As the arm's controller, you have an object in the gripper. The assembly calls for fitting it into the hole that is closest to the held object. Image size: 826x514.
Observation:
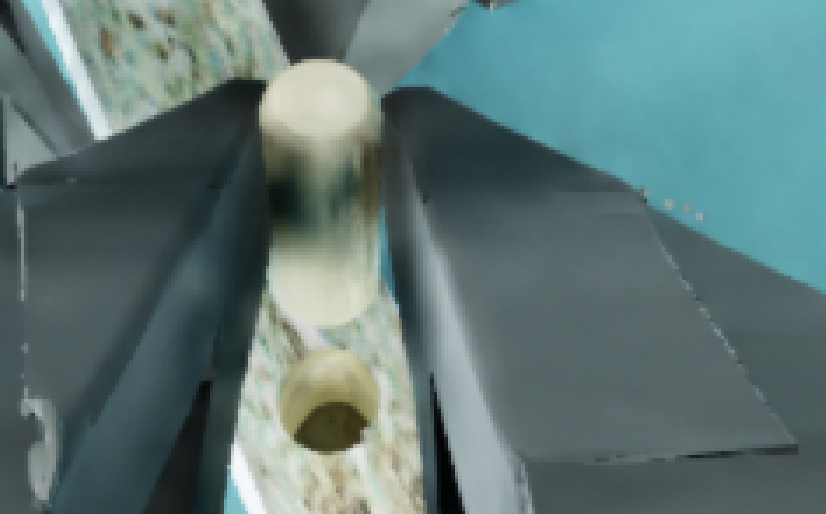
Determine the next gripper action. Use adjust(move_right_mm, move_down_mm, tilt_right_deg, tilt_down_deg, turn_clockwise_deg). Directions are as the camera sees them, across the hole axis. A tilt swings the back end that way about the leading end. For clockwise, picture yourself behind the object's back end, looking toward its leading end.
adjust(0.1, 4.3, -1, 14, 0)
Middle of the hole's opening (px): (329, 400)
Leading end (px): (323, 291)
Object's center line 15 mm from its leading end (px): (322, 177)
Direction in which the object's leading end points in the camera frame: [-0.01, 0.57, 0.82]

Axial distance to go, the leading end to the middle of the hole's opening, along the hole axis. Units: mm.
Unclear from nearly end-on: probably 0 to 18 mm. A side view would settle it.
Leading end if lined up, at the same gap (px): (324, 349)
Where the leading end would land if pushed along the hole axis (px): (329, 346)
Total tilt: 14°
